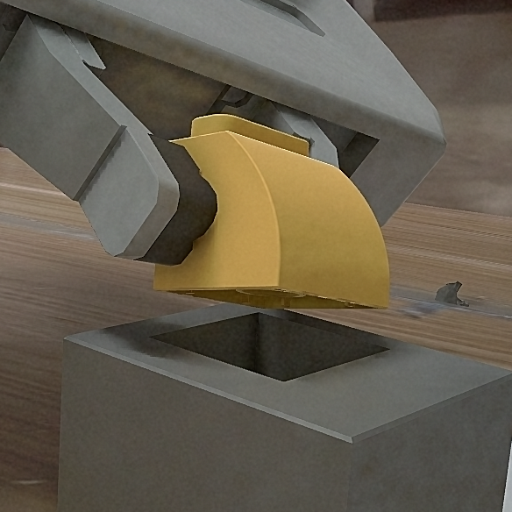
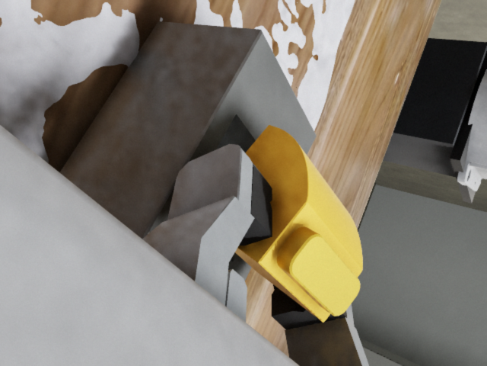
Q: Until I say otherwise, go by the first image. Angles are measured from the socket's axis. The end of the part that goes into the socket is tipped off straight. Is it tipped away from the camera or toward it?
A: toward
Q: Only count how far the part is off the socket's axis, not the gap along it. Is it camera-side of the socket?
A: Yes.
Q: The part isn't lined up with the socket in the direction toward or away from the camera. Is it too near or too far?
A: Too near
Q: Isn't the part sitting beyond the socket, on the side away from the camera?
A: No
